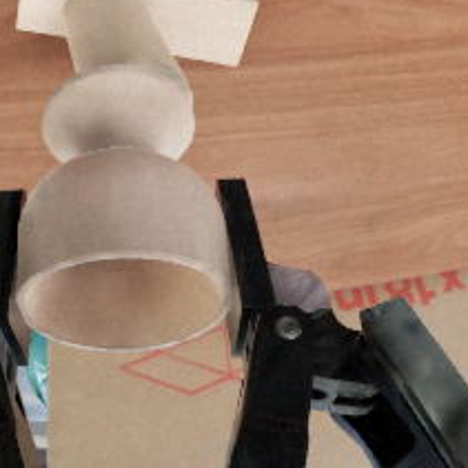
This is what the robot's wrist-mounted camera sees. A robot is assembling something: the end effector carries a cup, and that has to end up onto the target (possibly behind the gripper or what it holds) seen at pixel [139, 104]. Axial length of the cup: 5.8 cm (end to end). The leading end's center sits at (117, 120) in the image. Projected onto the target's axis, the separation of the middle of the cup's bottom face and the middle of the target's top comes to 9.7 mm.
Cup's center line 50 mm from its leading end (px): (122, 280)
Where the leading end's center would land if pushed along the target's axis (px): (117, 101)
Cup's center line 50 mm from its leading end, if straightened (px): (121, 259)

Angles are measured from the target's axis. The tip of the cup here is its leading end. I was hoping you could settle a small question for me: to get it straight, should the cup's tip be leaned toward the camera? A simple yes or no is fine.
No

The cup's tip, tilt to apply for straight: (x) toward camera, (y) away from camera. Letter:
y

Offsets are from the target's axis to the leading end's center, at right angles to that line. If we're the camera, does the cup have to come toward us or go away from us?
away from us
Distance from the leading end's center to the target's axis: 6.4 mm
